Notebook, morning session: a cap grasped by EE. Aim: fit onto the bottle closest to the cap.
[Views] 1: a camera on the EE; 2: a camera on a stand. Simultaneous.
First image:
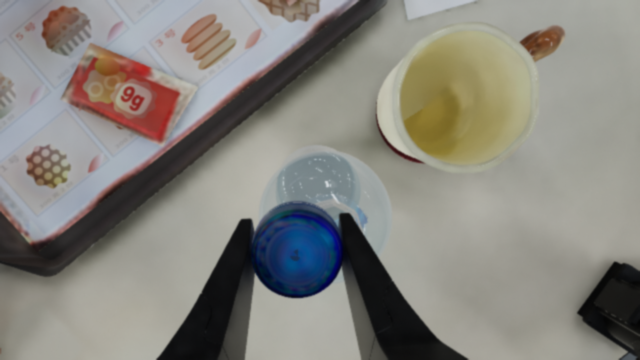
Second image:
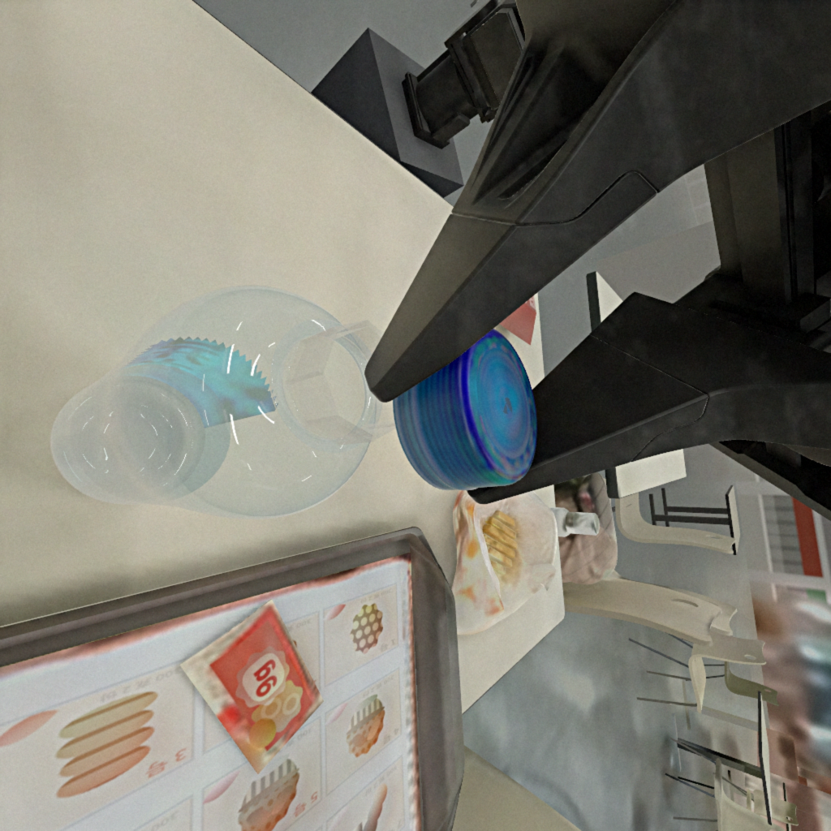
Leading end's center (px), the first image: x=297, y=242
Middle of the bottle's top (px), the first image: x=331, y=236
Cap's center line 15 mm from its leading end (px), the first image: x=297, y=255
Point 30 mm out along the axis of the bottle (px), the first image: x=337, y=257
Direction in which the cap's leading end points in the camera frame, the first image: [-0.06, -0.16, 0.99]
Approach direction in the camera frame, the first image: [-0.04, -0.11, 0.99]
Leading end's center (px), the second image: x=441, y=415
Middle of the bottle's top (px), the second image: x=369, y=379
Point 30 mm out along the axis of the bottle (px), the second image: x=487, y=349
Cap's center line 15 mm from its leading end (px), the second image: x=503, y=403
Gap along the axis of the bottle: 11.8 mm
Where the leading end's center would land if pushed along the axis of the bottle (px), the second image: x=402, y=421
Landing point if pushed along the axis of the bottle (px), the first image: x=297, y=235
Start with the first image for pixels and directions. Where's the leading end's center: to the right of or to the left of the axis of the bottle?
Left
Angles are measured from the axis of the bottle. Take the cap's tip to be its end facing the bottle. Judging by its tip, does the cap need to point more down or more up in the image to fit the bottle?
down
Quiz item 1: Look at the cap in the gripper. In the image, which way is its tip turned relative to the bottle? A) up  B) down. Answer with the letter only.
A
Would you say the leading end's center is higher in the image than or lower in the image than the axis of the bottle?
Higher
